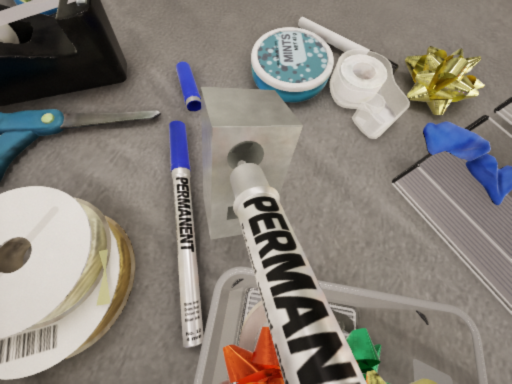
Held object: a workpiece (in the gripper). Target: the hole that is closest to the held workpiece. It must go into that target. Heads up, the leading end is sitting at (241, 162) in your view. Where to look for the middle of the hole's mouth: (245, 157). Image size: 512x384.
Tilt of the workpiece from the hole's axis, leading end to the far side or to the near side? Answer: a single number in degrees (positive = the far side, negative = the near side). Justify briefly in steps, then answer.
Leading end at (241, 162)
50 mm back along its center line: (294, 305)
If it were straight, that would be at (295, 308)
The difference has a component of 3.0 px to the near side
At about 1.03 px/mm, that's 3.0 / 1.03 = 2.9 mm
Its tail end leans asin(2.9 / 50) = 3° that way, so its leading end points to the far side
Answer: 3
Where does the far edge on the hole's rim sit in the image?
(250, 170)
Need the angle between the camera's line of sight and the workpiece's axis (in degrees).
38
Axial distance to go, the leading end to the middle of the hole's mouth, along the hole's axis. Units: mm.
2.9 mm
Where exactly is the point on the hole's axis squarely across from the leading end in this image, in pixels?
(247, 162)
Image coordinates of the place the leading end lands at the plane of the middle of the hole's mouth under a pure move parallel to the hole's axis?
(239, 157)
